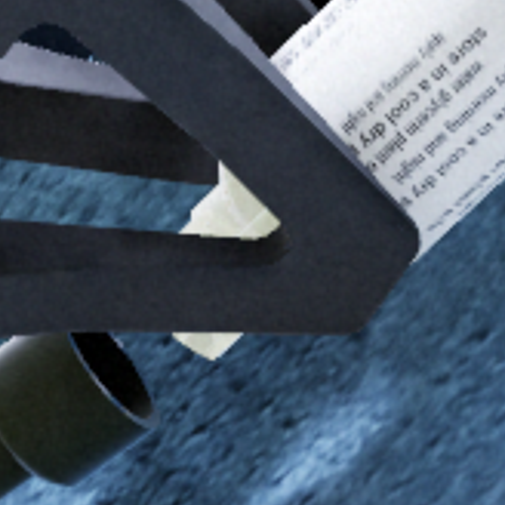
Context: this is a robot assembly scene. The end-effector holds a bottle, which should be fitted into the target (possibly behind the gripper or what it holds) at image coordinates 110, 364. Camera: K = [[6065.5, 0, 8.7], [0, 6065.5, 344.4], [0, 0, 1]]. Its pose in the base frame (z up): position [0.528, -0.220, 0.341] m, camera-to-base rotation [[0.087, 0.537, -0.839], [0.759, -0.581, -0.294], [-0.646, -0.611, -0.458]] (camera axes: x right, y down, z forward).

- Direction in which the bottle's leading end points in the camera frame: [-0.68, 0.65, 0.35]
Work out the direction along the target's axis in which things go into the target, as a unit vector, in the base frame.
[0.00, -1.00, 0.01]
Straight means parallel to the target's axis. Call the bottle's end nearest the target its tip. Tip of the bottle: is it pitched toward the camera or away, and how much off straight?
Away, 4°
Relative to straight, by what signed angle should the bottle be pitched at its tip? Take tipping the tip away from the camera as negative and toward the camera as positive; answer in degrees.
+4°
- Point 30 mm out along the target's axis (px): (314, 211)
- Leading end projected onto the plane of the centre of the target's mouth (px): (100, 372)
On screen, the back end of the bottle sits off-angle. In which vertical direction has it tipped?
Up
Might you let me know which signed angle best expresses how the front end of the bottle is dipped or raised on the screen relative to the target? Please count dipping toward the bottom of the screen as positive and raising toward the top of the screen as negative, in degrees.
+6°
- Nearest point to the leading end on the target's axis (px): (187, 306)
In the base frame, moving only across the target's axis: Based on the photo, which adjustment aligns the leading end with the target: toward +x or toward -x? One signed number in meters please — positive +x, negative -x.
-0.0044
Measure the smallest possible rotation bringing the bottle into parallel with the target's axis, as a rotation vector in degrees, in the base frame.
[-7, 0, 0]
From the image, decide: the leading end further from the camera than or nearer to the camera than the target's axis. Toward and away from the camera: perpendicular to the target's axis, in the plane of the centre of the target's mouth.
Nearer
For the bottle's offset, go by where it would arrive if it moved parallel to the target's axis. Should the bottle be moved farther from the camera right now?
Yes
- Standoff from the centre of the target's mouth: 0.0115 m
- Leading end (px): (179, 314)
